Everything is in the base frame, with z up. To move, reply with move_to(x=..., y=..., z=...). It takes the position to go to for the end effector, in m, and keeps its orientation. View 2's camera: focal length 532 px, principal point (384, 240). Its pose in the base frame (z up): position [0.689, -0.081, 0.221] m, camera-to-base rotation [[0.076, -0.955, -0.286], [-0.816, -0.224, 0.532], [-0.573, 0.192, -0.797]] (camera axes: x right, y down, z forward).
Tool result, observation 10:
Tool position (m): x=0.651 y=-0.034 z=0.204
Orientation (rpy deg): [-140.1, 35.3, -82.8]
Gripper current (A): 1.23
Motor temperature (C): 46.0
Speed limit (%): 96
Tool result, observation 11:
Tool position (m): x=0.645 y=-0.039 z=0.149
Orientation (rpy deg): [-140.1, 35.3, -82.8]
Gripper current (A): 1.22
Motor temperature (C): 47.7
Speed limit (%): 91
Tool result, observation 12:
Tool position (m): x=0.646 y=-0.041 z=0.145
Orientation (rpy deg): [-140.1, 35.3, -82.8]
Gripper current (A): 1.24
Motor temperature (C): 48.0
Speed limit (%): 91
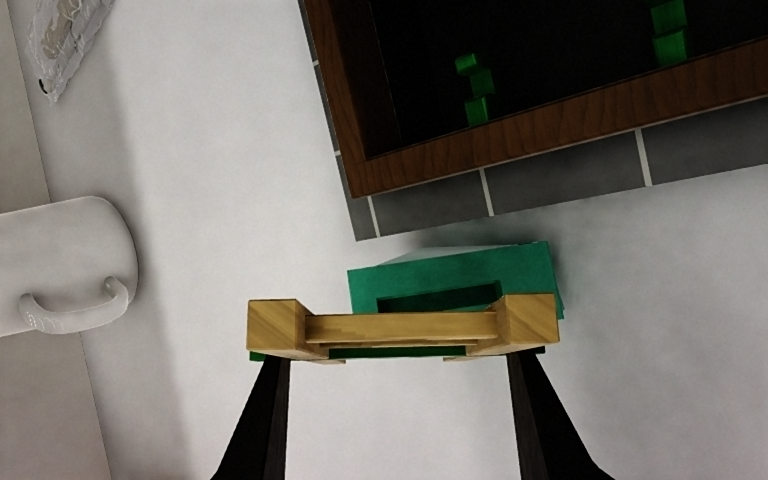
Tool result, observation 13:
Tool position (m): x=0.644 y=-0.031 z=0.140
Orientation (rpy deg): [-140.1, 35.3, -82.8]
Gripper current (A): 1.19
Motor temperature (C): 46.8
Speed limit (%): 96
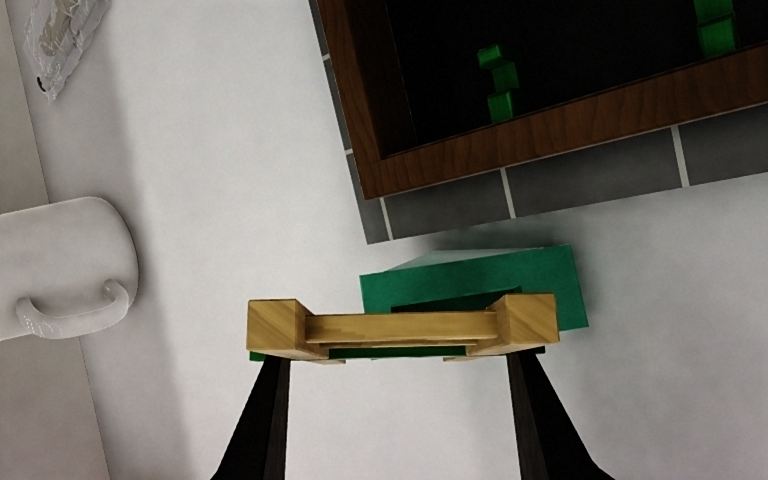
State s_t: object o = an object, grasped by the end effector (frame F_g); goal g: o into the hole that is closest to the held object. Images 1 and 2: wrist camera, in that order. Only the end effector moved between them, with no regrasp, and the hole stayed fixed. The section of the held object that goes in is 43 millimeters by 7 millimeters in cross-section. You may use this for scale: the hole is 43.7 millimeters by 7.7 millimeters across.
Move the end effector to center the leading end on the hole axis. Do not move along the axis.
move_to(x=0.658, y=-0.044, z=0.123)

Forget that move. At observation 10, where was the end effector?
x=0.651 y=-0.034 z=0.204

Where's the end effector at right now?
x=0.644 y=-0.031 z=0.140
